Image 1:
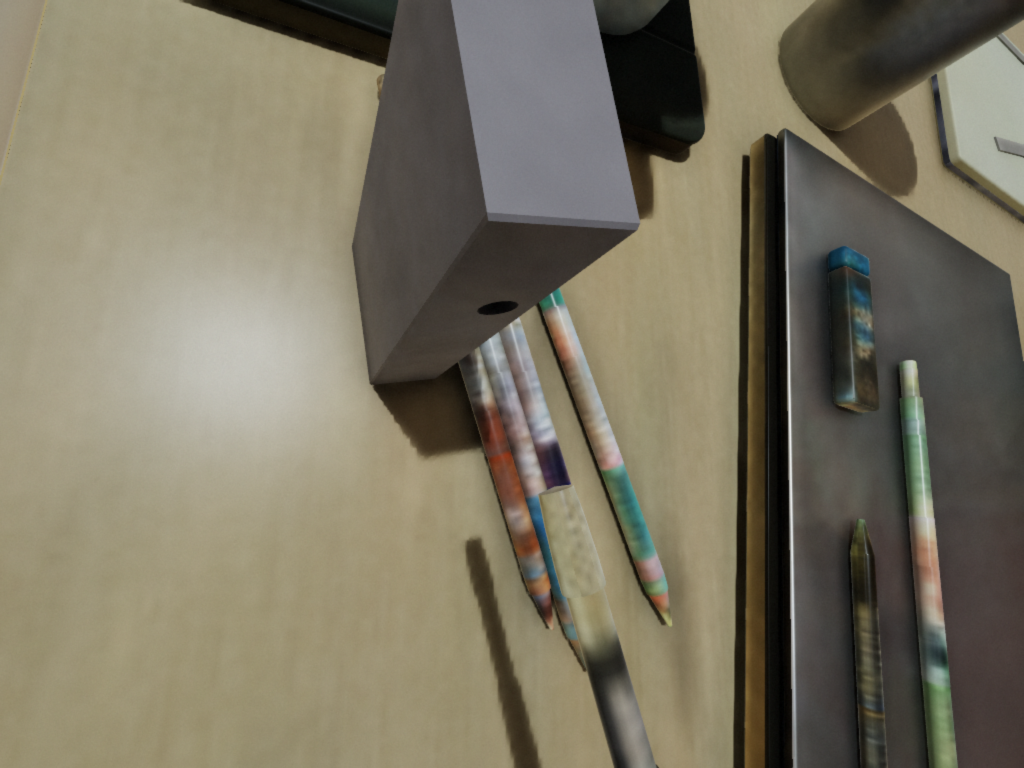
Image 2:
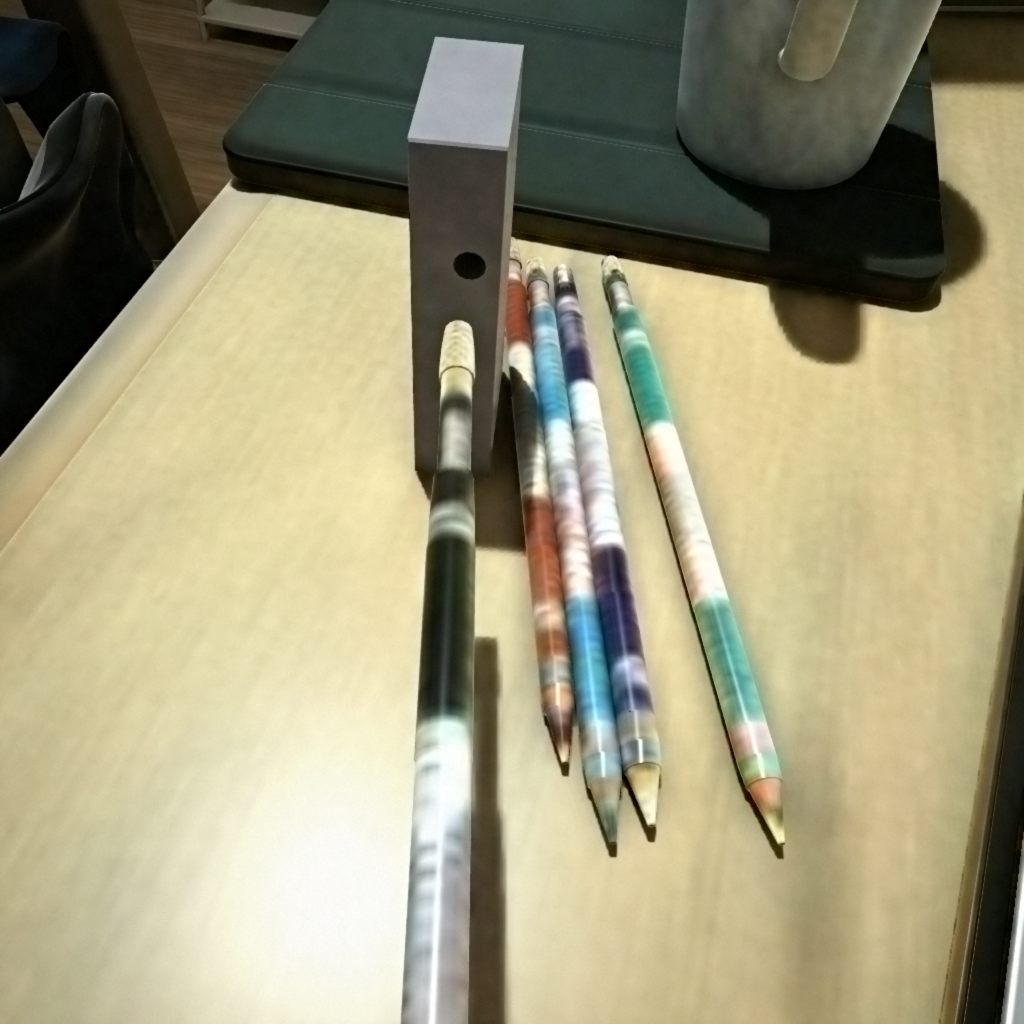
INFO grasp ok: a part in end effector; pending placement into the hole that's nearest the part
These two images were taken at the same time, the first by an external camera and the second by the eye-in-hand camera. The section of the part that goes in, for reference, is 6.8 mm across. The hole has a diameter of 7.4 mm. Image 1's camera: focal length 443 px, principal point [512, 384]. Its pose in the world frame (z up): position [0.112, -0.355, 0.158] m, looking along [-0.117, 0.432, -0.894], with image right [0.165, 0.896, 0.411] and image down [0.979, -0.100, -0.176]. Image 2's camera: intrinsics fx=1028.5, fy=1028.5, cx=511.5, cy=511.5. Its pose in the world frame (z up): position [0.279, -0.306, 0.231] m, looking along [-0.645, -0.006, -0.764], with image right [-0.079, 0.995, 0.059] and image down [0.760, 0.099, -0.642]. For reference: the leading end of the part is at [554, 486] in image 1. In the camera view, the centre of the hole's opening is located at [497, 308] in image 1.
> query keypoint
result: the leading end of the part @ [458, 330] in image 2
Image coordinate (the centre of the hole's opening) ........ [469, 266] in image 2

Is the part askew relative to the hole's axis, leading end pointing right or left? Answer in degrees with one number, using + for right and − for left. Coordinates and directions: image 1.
-6
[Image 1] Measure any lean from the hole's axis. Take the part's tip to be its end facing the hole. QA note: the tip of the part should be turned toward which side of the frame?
Right
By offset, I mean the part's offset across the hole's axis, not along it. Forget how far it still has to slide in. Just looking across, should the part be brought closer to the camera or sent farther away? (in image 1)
farther away
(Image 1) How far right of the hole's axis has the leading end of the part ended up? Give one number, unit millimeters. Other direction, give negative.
4
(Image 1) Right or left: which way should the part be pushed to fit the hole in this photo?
It should be pushed to the left.
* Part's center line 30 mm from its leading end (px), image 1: [613, 691]
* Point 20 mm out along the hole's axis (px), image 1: [516, 421]
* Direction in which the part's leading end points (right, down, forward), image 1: [-0.27, -0.95, 0.13]
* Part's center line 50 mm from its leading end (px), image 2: [452, 514]
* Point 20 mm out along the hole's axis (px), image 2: [459, 323]
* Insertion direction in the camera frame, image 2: [0.08, -0.76, 0.65]
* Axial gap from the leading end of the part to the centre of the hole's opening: 31 mm
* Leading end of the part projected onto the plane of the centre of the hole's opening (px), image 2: [474, 238]
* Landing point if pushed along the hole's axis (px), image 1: [520, 292]
